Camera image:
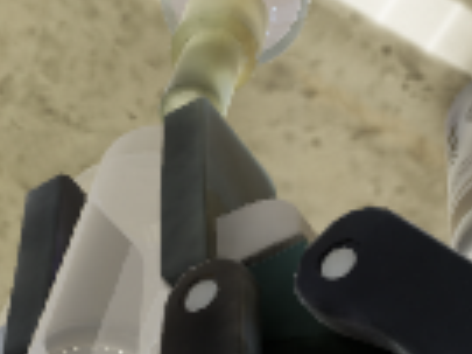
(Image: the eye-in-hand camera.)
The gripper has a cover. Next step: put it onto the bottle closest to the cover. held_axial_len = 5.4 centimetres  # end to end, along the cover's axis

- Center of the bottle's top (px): (190, 115)
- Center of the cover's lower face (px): (163, 185)
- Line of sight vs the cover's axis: 30°
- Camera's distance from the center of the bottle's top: 22.9 cm
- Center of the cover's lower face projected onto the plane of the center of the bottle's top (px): (193, 98)
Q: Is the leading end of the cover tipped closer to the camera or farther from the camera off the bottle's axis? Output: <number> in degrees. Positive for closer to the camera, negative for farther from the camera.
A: -1
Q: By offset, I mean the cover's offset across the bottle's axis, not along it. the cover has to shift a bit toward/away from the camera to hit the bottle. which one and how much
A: away, 3.4 mm
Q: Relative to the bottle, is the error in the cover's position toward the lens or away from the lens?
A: Toward the lens
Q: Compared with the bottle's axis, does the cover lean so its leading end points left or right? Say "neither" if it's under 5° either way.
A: neither
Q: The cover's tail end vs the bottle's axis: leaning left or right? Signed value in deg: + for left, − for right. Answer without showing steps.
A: -2
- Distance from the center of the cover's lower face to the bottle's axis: 0.0034 m
